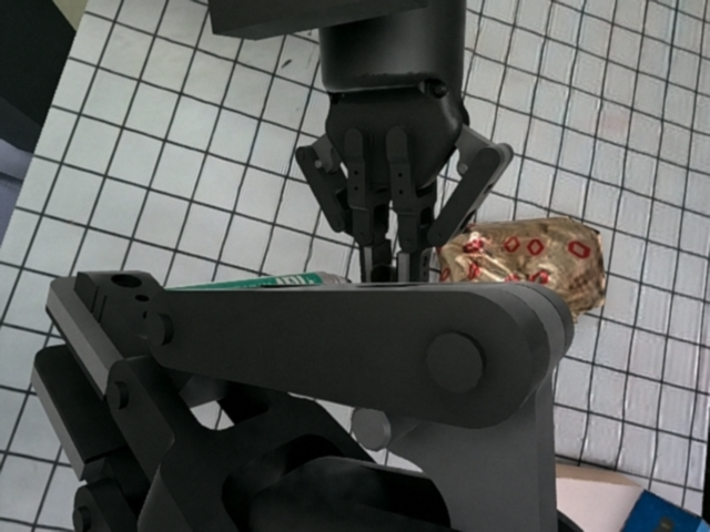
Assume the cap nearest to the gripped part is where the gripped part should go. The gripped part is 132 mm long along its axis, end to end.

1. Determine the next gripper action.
Swing the gripped part's back end 10° toward the top of the picture and 3° to the far side, pivoting on its leading end. Shift the gripped part 6.9 mm toward the top of the picture and 2.6 mm to the near side. Then push it straight in.
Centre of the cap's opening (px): (381, 275)
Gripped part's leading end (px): (351, 282)
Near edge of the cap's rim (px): (390, 277)
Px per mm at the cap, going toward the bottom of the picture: 1.7
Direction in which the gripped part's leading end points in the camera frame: [0.51, -0.05, 0.86]
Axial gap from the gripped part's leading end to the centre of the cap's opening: 27.1 mm
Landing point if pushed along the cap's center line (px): (375, 286)
